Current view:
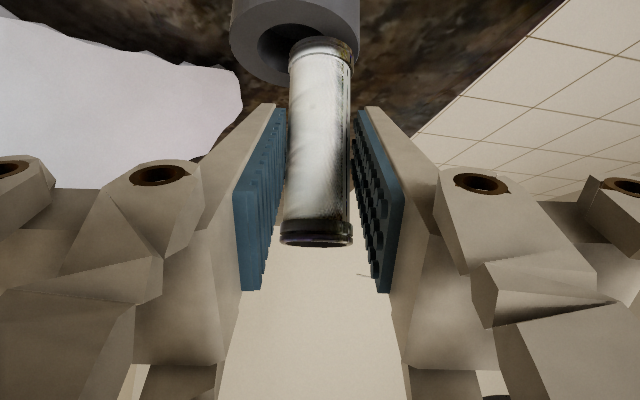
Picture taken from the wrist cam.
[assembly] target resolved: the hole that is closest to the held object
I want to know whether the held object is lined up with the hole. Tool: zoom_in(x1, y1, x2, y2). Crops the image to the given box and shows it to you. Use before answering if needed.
zoom_in(150, 0, 520, 370)
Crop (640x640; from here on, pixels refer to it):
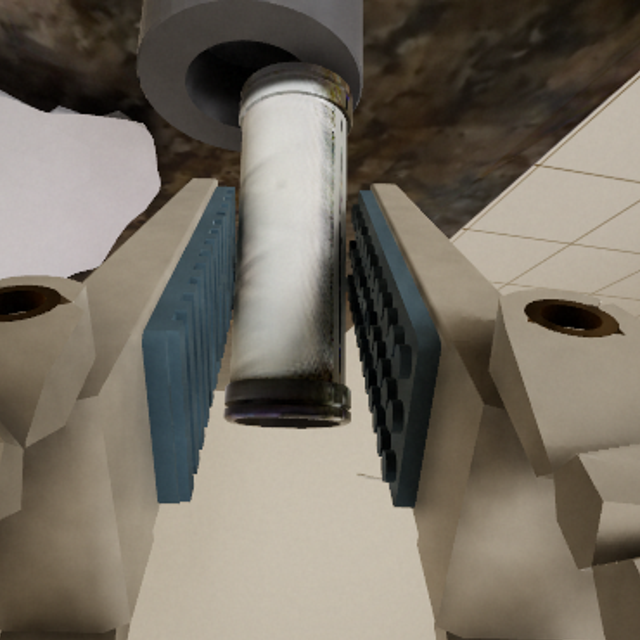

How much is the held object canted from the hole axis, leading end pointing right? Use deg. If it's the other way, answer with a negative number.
-1

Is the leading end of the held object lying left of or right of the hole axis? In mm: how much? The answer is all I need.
right, 8 mm

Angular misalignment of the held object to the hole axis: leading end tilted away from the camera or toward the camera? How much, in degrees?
toward, 2°

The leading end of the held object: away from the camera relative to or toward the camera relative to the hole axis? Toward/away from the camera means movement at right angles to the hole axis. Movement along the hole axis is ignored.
away

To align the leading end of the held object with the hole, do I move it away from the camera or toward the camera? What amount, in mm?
toward, 1 mm

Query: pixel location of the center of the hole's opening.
[250, 89]

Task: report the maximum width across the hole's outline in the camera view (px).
131 px

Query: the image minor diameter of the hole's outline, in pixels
88 px

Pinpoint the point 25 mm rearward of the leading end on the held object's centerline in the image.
[293, 226]

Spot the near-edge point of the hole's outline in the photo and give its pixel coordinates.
[250, 40]

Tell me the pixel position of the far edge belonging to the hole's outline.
[251, 129]

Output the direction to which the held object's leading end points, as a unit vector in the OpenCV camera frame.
[0.02, -0.97, 0.23]

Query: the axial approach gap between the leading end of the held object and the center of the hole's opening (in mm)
0 mm

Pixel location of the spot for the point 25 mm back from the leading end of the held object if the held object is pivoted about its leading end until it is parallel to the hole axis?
[292, 224]

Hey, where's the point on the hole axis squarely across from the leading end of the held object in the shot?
[250, 91]

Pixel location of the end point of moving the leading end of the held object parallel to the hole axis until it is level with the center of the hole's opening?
[296, 97]
